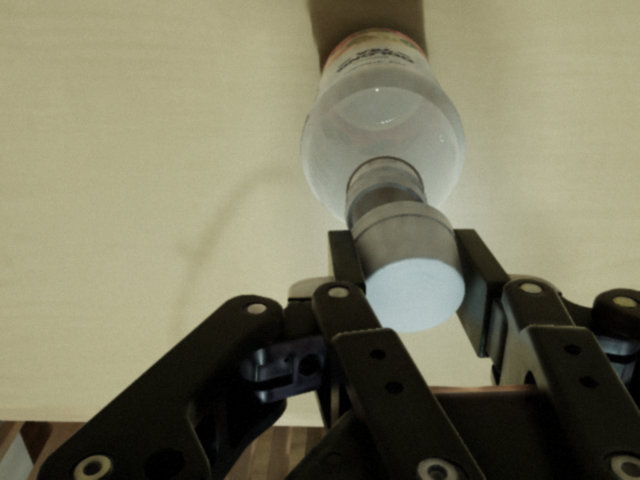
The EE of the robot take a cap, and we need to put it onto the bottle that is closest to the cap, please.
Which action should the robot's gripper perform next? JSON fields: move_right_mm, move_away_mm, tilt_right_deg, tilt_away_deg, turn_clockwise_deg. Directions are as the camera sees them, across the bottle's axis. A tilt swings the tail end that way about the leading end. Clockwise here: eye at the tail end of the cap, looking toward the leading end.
{"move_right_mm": -3.1, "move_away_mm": -5.1, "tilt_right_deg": -4, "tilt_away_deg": -12, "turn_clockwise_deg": 0}
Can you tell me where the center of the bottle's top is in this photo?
(387, 219)
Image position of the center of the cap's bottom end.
(399, 244)
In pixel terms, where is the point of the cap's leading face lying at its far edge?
(402, 282)
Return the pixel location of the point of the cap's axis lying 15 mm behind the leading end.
(407, 277)
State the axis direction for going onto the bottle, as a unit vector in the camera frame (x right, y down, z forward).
[0.07, -0.47, 0.88]
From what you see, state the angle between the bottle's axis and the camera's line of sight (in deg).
26
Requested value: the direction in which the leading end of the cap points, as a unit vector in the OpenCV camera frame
[-0.03, -0.64, 0.77]
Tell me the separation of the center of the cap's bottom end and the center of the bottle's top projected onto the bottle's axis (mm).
8
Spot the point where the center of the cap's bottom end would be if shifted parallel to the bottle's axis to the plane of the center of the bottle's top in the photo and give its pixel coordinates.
(398, 232)
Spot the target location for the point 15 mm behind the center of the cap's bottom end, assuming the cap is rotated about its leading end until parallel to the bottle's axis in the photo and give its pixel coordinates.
(402, 269)
